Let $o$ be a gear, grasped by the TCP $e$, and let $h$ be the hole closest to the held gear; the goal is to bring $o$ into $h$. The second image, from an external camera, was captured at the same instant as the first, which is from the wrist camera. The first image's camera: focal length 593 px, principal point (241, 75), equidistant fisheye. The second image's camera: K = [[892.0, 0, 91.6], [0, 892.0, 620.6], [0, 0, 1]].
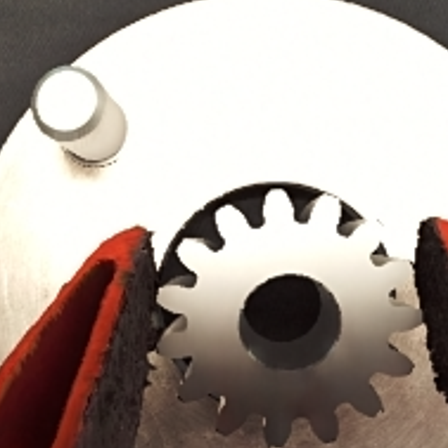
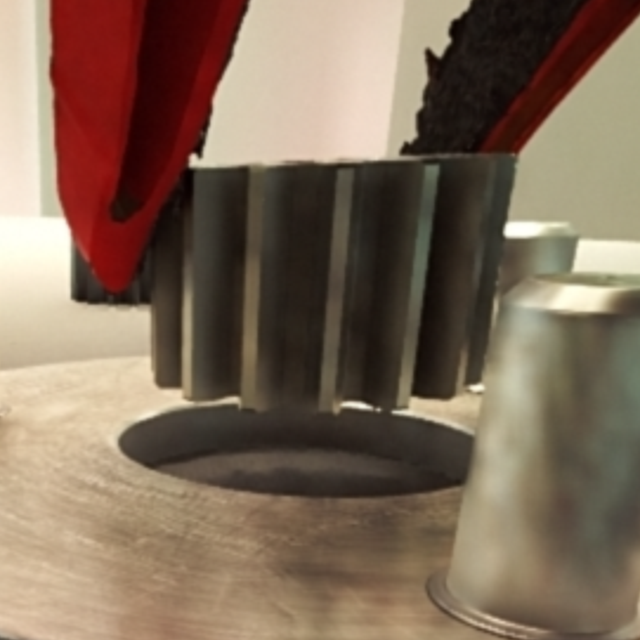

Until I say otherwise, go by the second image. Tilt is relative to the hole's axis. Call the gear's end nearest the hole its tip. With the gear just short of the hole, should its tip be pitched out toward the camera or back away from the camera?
Out toward the camera
